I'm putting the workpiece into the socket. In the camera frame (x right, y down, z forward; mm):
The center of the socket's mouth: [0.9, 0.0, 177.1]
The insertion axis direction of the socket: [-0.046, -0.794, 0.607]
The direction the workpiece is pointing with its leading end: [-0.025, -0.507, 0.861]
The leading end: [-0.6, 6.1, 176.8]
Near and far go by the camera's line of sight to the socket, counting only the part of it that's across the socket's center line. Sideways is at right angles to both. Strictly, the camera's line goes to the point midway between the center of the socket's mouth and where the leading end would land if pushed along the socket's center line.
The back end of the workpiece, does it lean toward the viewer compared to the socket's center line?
Yes
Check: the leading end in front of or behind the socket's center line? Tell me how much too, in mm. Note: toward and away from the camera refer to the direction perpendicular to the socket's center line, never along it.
Behind, 3 mm
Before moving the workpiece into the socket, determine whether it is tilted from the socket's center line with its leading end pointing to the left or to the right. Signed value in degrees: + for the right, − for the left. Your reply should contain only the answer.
+0.3
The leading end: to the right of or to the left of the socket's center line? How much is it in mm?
Left, 2 mm
